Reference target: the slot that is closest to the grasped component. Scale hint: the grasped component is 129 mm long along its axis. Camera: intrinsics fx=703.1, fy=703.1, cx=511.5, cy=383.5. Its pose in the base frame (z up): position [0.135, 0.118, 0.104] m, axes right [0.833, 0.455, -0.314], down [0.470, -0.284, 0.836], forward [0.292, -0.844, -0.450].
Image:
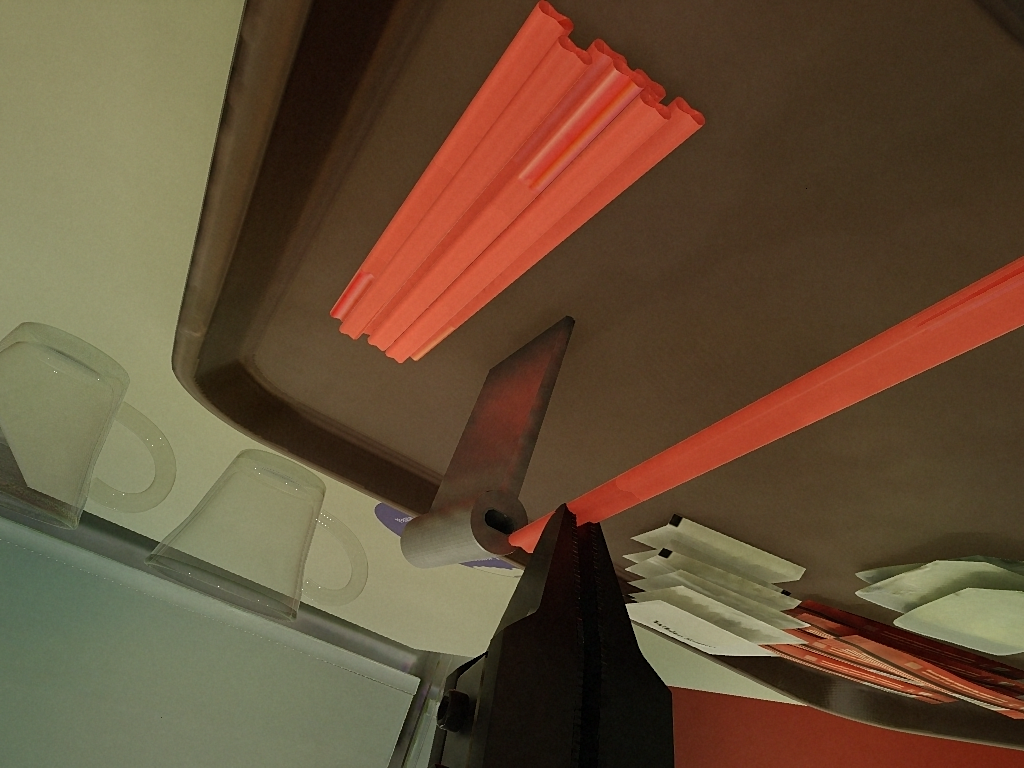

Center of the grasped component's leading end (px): [521, 543]
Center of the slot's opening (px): [499, 521]
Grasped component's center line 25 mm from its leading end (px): [578, 514]
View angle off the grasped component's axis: 29°
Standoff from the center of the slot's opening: 2 mm
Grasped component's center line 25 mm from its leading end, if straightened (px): [584, 530]
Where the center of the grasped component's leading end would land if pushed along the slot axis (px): [517, 544]

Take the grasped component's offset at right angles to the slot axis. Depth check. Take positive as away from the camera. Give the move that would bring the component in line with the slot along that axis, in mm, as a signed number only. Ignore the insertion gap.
-3

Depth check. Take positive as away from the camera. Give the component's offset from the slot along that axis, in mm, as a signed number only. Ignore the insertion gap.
+3

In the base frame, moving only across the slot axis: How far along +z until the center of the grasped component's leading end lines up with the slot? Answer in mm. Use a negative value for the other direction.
-3

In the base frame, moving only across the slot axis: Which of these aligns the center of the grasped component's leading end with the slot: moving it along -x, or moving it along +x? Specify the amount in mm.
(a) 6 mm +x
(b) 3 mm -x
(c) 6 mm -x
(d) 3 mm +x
c

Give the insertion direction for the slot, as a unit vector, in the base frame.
[0.00, -1.00, 0.00]

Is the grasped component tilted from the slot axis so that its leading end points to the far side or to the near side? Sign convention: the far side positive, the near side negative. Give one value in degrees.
0

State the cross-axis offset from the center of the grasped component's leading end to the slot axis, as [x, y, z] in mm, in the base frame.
[-5.7, 0.0, -2.7]
